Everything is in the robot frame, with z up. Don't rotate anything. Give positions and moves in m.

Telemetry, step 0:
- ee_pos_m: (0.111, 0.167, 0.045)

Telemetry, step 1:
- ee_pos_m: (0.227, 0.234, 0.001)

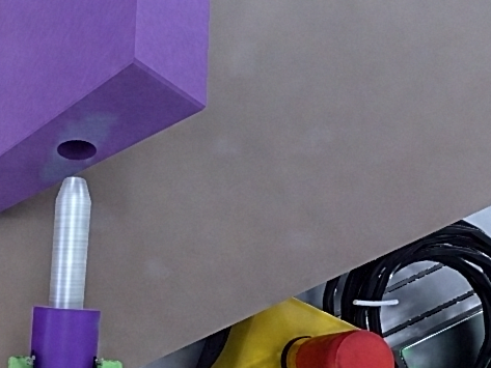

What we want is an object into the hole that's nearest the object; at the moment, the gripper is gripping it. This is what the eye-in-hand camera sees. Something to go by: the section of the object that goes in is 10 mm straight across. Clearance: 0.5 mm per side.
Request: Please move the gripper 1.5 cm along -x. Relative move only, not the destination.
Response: (-0.015, 0.000, 0.000)
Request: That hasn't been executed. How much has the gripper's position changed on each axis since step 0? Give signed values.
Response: (0.116, 0.067, -0.044)
